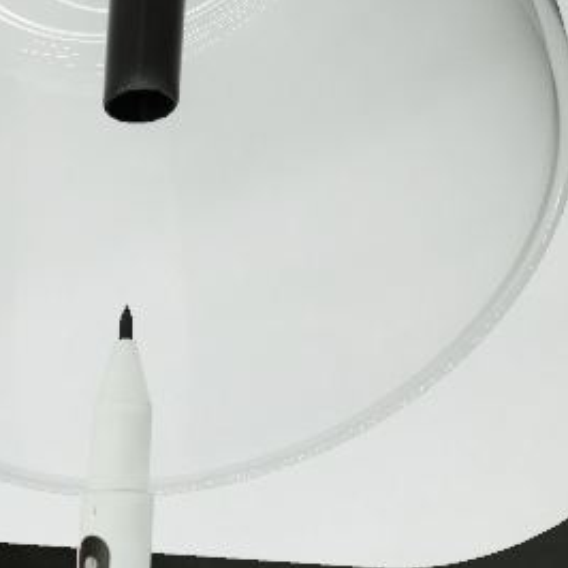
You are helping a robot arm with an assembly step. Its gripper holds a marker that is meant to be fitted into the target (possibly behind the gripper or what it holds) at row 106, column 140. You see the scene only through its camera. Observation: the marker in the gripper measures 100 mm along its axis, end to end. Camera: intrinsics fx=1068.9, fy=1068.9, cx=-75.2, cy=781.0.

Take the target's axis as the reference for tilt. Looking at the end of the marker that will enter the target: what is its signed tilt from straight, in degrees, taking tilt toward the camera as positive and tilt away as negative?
4°
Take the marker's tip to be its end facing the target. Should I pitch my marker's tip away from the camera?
Yes.
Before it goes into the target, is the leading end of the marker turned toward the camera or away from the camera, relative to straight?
toward
